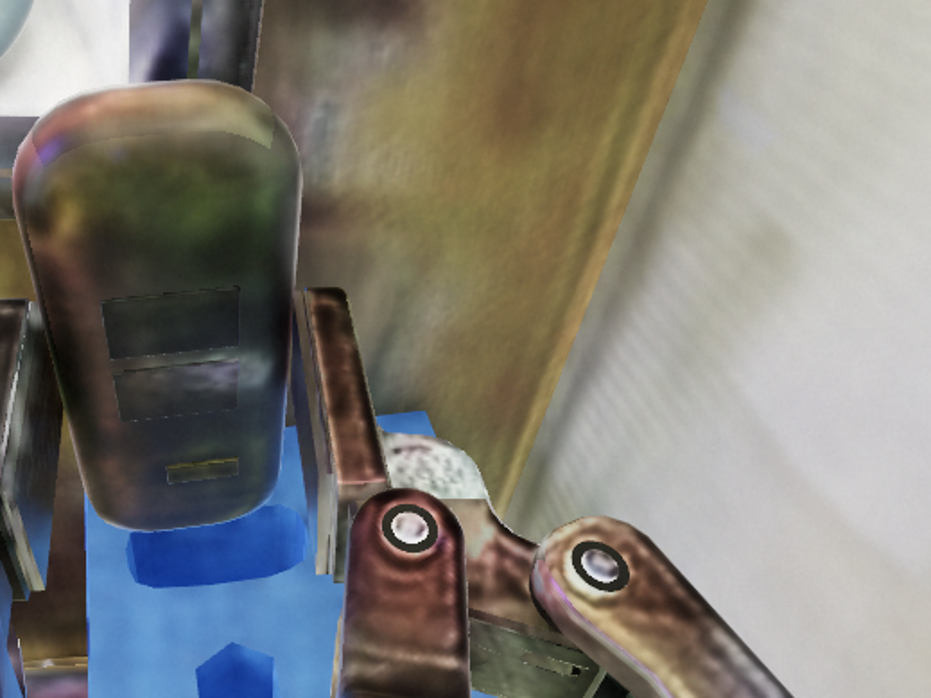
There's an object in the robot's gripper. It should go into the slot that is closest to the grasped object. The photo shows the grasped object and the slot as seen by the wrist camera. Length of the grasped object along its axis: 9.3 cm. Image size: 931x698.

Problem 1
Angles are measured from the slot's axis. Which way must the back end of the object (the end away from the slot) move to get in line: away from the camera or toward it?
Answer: Away from the camera
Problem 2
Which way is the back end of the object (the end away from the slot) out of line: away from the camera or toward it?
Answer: Toward it
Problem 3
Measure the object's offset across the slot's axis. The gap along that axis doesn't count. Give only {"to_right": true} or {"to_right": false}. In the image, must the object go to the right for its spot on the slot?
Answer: {"to_right": true}
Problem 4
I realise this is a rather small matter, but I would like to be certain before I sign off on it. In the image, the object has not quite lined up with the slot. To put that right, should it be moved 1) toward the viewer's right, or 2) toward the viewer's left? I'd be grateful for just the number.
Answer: 1
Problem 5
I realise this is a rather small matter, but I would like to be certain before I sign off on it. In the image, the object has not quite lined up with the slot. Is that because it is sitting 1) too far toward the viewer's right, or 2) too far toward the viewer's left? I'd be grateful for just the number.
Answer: 2
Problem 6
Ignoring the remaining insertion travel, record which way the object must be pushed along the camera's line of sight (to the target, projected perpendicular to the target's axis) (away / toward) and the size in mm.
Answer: Away, 7.3 mm
